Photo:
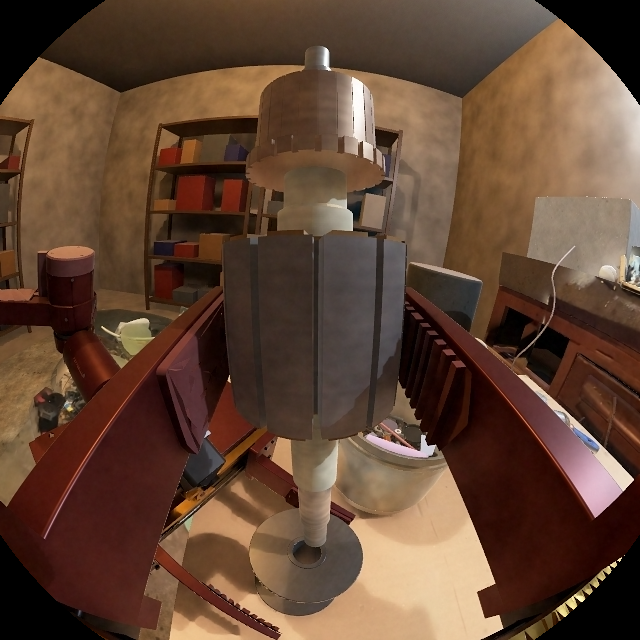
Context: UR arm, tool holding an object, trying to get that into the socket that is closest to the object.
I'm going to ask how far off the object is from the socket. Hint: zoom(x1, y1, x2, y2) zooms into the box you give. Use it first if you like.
zoom(260, 490, 360, 590)
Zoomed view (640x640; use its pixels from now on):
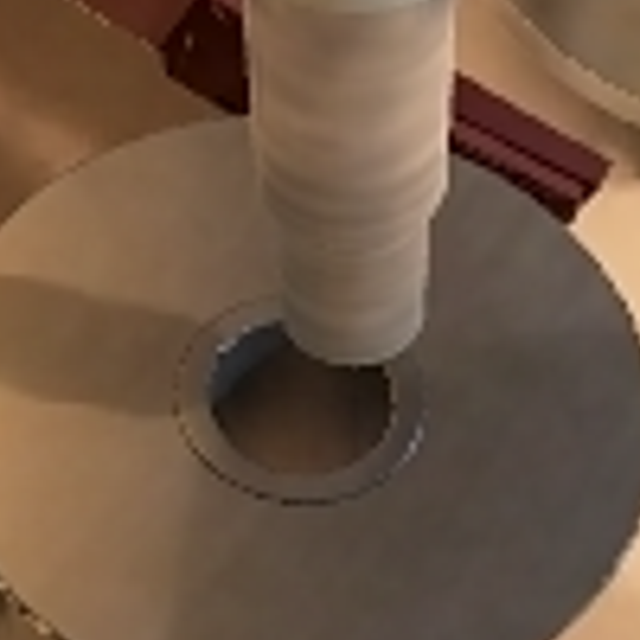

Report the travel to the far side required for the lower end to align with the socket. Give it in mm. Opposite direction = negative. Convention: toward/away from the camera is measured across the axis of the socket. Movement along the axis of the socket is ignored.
-2.7

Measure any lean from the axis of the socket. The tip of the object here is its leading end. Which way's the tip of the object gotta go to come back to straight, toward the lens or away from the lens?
Away

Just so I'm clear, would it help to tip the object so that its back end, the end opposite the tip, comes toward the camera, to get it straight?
Yes

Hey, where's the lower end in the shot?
[352, 316]

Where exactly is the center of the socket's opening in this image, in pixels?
[301, 396]

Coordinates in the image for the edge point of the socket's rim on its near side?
[275, 469]

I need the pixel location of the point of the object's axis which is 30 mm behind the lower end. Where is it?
[350, 77]

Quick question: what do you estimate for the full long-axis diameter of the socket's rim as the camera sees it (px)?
184 px

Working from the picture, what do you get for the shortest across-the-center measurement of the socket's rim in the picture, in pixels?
150 px

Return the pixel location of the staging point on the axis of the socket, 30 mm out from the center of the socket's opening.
[350, 245]

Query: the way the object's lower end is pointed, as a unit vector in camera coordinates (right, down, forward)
[-0.01, 0.98, 0.21]

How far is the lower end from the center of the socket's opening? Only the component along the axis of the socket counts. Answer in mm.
12.7 mm

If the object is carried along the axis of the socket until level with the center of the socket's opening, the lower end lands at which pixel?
[331, 374]
